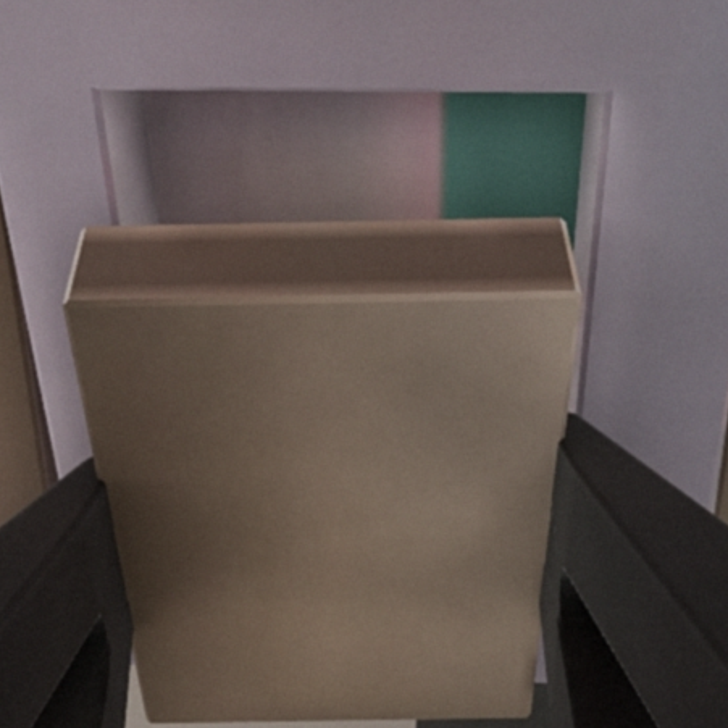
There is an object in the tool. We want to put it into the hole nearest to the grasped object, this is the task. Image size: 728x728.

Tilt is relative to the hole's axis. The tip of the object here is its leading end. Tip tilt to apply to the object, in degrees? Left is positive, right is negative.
-5°
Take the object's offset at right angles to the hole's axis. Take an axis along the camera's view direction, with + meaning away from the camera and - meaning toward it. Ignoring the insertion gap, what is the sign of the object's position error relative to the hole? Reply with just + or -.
+
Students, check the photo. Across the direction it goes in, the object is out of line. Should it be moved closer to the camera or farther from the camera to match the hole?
Closer
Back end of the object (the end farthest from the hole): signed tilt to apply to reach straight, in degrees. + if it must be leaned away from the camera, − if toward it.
-4°
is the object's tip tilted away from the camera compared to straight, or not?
no
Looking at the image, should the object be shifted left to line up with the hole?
No
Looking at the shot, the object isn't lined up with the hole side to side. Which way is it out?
Left
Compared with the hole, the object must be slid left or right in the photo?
Right
